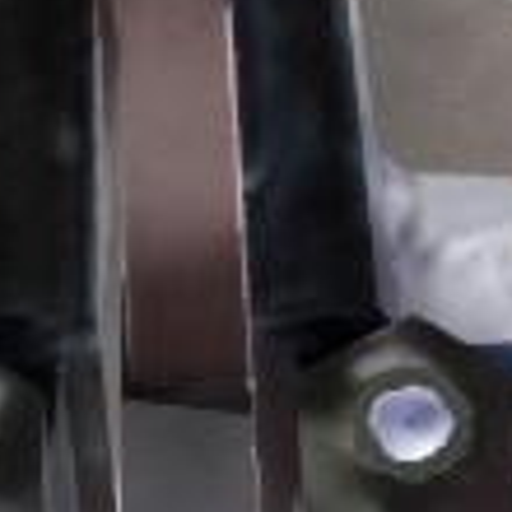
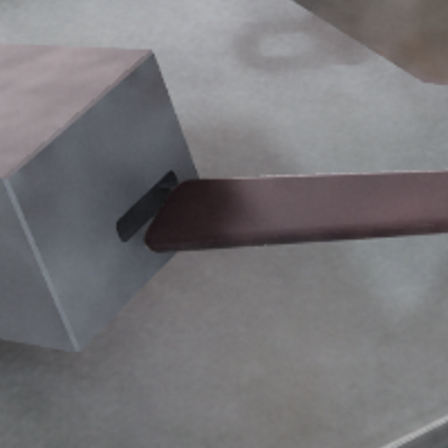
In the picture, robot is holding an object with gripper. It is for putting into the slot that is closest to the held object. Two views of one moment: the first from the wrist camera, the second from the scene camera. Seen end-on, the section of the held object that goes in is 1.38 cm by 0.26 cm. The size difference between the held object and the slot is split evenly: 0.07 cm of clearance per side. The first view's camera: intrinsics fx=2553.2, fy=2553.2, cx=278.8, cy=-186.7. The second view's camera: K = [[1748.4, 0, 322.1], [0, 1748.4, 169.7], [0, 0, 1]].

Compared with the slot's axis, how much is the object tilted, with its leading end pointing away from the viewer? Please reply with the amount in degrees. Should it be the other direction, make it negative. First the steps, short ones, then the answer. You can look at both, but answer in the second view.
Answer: Leading end at [160, 216]
30 mm back along its center line: [321, 207]
If it were straight, that would be at [325, 235]
The difference has a component of 5.5 px toward the viewer
At about 4.16 px/mm, that's 5.5 / 4.16 = 1.3 mm
Its rear end leans asin(1.3 / 30) = 2° that way, so its leading end points away from the viewer
=> +2
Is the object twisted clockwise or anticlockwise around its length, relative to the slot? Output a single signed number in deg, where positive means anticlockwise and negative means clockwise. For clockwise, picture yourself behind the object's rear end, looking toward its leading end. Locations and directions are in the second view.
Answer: +12
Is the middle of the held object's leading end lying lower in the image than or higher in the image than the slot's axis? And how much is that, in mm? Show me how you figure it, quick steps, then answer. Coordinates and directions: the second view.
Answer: Leading end at [160, 216], slot at [148, 206]
Gap along the axis ≈ 3.7 mm
Pushed straight in, it lands at [141, 214]
Its miss has a component of 8.9 px toward the bottom of the picture
Scale that way ≈ 6.7 px/mm
Offset = 8.9 / 6.7 = 1.3 mm
=> 1.3 mm lower
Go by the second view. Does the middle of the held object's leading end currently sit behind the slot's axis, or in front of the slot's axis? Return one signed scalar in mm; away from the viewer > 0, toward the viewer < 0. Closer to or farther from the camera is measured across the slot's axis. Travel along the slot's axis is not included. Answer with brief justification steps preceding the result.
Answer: The second view: leading end at [160, 216], slot at [148, 206]
The first view: leading end at [205, 370], slot at [184, 386]
Let g be the gap along the axis, d the offset away from the second view's camera, and s the offset downward in the second view
s ≈ 1.3 mm
In the second view it looks 1.9 mm out along the axis: 0.76 g + 0.65 d = 1.9
In the first view it looks 1.9 mm across the axis (right is positive): -0.71 d + 0.7 s = 1.9
Solving: g = 3.7 mm, d = -1.4 mm
=> -1.4
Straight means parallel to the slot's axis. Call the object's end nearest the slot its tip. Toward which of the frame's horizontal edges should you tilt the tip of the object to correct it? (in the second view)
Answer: Toward the top edge
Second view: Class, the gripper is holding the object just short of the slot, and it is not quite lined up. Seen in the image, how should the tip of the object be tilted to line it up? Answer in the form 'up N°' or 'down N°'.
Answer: up 7°
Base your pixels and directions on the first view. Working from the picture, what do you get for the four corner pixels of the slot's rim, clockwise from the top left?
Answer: [107, 357], [267, 378], [262, 417], [100, 395]
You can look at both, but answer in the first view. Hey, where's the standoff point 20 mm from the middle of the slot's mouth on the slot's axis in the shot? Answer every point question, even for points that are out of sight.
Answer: [188, 287]
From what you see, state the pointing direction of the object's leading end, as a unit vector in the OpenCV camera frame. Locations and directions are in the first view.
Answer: [0.01, 0.51, 0.86]
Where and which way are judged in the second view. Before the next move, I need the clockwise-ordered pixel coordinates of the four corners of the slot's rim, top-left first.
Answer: [114, 223], [173, 167], [180, 189], [122, 245]
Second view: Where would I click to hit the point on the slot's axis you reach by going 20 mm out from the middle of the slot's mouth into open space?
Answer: [254, 217]
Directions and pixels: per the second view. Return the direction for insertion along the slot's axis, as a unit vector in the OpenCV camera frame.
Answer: [-0.81, -0.07, 0.58]
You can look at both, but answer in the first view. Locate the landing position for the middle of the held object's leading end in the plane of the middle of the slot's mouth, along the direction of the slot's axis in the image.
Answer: [204, 387]
